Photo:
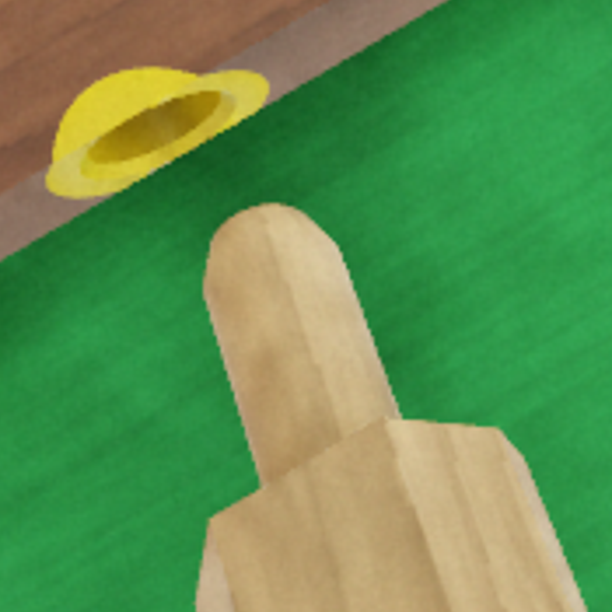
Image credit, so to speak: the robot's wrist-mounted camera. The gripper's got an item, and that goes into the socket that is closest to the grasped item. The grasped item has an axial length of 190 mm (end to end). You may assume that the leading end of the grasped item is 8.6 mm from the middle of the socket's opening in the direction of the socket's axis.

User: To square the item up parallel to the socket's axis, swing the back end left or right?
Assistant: right
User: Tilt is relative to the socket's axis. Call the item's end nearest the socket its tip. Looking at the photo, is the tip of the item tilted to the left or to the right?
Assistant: To the right.
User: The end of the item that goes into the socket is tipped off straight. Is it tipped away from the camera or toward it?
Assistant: away
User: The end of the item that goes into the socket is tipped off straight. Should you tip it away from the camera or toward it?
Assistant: toward
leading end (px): [261, 242]
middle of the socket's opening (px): [157, 134]
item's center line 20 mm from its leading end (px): [347, 499]
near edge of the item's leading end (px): [245, 200]
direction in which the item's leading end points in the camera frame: [-0.26, -0.66, 0.71]
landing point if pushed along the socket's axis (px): [199, 113]
